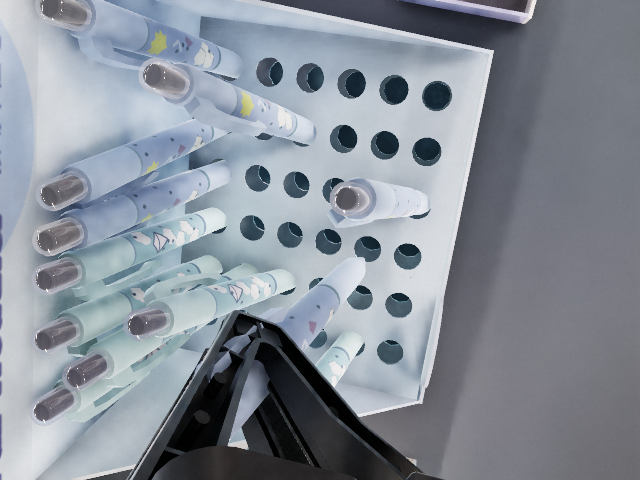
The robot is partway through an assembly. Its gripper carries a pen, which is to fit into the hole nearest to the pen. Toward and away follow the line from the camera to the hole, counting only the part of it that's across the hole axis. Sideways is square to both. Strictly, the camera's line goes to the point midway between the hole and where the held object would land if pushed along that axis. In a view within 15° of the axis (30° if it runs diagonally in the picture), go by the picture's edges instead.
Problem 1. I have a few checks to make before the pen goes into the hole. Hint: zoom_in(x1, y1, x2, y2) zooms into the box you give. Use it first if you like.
zoom_in(310, 200, 410, 300)
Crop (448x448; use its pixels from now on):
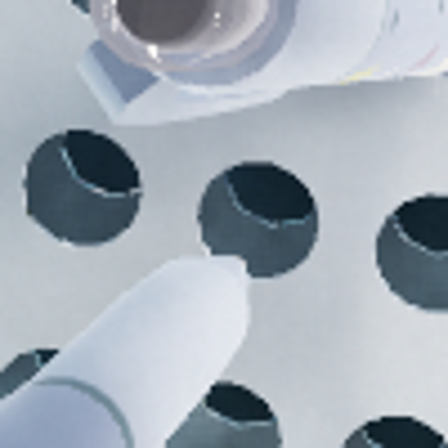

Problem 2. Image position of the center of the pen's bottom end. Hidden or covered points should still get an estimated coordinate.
(234, 269)

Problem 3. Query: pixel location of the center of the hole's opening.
(257, 221)

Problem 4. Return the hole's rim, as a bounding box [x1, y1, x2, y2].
[196, 162, 318, 280]

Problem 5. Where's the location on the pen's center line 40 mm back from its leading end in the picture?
(105, 403)

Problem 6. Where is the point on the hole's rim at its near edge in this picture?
(281, 166)

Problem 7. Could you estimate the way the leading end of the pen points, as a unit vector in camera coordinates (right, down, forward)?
[0.31, -0.22, 0.93]

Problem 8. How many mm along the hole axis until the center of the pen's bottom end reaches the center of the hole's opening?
17.9 mm

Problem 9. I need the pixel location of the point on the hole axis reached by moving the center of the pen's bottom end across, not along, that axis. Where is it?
(234, 274)

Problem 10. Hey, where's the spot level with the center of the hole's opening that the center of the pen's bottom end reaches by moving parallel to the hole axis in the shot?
(257, 216)

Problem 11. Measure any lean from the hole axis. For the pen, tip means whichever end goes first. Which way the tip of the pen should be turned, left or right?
It should be turned to the left.

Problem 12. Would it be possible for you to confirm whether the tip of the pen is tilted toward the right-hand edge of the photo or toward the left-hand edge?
It is tilted toward the right-hand edge.
